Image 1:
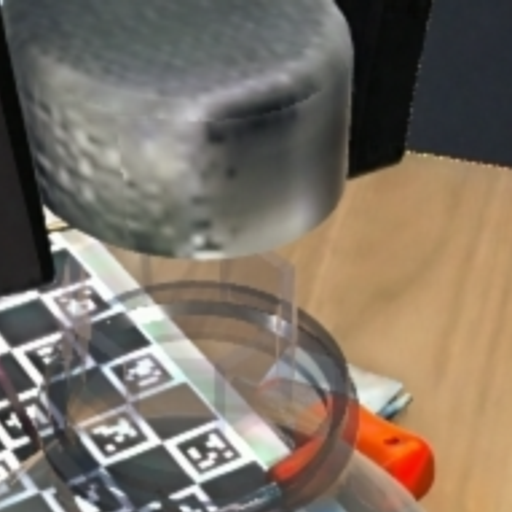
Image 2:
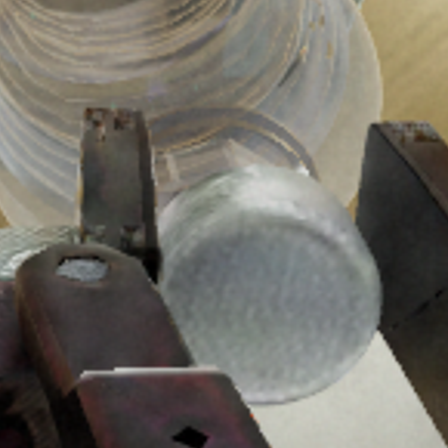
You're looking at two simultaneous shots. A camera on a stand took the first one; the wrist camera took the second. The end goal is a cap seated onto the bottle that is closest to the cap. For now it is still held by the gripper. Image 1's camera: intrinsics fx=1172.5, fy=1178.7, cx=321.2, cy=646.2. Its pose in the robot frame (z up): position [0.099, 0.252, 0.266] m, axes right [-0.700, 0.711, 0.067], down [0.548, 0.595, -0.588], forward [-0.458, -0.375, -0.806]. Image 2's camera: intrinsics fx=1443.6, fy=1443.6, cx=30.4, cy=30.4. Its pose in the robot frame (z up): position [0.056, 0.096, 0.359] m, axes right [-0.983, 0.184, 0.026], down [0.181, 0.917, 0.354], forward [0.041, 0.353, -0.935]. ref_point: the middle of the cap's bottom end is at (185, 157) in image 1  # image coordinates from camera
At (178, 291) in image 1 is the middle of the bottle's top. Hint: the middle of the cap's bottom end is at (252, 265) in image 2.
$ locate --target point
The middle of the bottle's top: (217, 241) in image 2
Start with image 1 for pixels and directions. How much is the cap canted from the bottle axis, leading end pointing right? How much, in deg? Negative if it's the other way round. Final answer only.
-1.0
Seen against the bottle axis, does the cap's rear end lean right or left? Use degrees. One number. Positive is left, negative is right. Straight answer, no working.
-1.0
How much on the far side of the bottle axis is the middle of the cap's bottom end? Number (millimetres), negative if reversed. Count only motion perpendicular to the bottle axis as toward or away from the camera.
3.5
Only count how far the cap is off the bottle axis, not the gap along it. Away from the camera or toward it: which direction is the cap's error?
Away from the camera.
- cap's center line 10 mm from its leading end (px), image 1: (183, 32)
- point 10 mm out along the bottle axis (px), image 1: (174, 184)
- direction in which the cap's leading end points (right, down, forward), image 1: [-0.09, 0.57, 0.81]
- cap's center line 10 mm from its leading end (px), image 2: (268, 312)
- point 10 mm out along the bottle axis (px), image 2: (229, 283)
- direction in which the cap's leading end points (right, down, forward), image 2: [-0.03, -0.38, 0.93]
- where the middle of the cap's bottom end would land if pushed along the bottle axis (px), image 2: (238, 223)
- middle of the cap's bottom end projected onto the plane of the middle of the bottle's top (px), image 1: (188, 265)
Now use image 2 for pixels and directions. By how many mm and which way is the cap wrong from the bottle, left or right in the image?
3.2 mm right
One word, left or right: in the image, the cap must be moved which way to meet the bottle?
left
